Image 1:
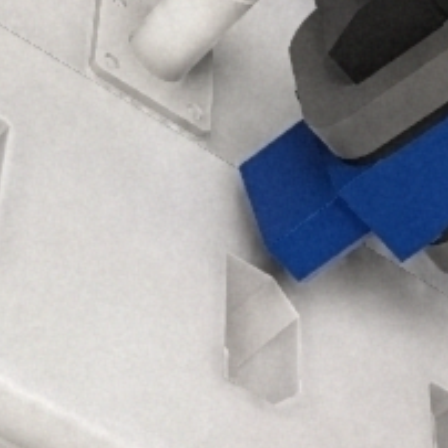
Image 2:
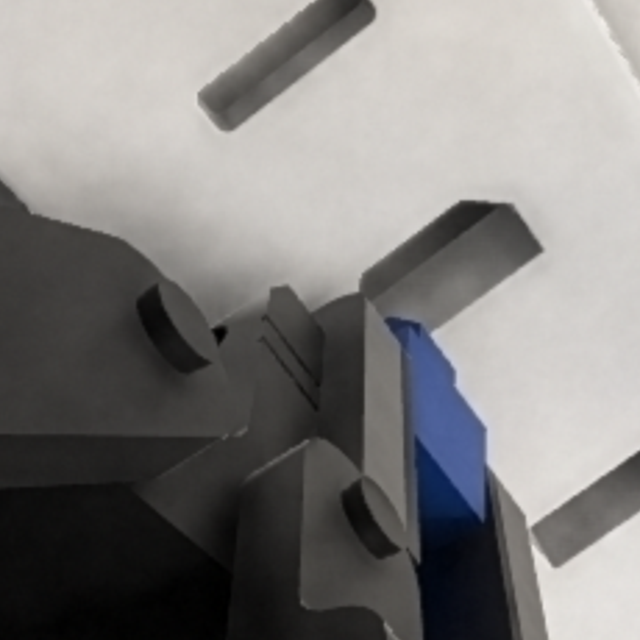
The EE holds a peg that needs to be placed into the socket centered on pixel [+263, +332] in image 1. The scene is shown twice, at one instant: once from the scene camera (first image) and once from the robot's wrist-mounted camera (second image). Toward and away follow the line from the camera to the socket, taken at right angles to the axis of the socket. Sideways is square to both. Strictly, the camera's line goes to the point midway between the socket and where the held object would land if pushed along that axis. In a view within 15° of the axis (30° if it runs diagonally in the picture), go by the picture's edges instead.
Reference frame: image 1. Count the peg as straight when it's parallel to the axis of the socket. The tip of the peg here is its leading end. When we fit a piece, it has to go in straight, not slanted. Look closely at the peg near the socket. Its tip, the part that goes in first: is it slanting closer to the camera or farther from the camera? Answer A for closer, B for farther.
A
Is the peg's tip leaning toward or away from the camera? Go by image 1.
It's leaning toward the camera.
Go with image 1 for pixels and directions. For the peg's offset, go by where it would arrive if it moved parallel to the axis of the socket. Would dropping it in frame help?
Yes
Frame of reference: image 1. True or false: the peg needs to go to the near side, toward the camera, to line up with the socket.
True
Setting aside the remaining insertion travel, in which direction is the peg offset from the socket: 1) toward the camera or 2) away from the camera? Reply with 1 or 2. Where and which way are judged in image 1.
2
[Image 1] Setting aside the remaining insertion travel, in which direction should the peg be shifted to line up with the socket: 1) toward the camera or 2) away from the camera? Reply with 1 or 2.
1
